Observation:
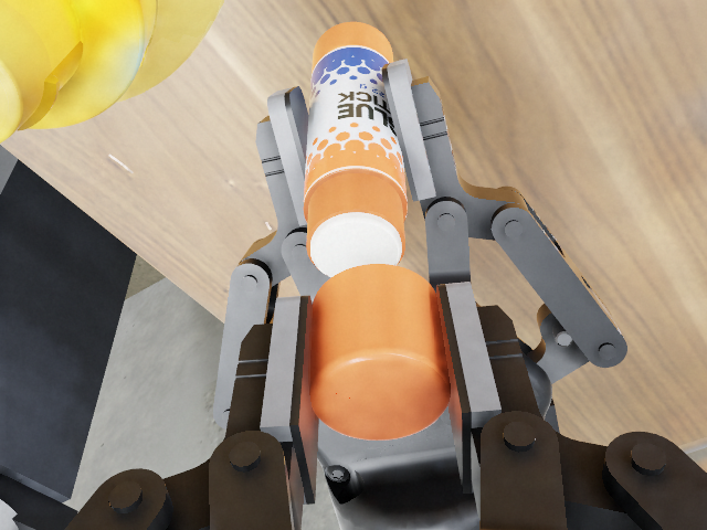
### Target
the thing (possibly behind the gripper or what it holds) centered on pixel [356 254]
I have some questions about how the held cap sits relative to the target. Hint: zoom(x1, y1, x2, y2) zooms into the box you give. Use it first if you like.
zoom(210, 140, 590, 520)
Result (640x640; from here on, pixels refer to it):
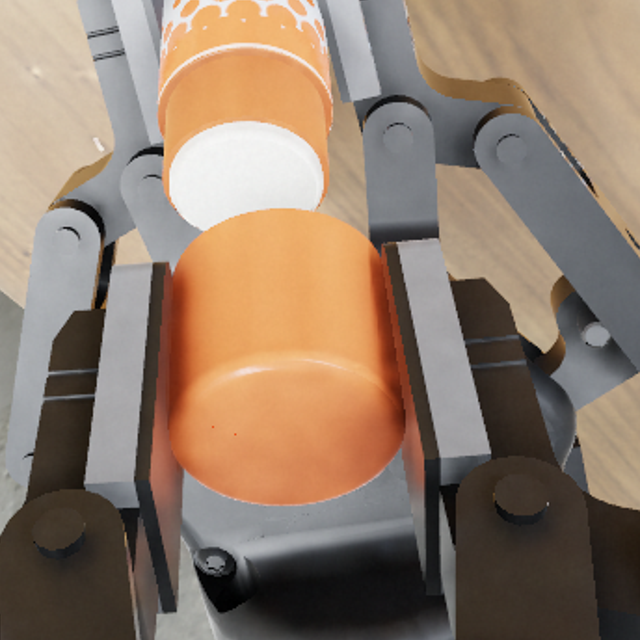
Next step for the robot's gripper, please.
Tilt the held cap's rear end 3 degrees away from the camera, pivoting on its leading end. Shift the held cap 3.8 mm left and 7.9 mm away from the camera. Then slide it straight on.
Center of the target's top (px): (247, 192)
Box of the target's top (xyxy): [170, 134, 323, 245]
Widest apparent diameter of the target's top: 153 px
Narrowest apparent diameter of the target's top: 110 px
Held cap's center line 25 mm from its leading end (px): (287, 443)
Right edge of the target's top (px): (324, 188)
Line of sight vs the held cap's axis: 45 degrees
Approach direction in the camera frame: [-0.02, -0.70, 0.71]
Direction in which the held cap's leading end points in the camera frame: [-0.02, -0.66, 0.75]
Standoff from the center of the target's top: 26.1 mm
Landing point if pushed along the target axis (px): (271, 150)
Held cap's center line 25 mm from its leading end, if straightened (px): (287, 450)
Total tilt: 3 degrees
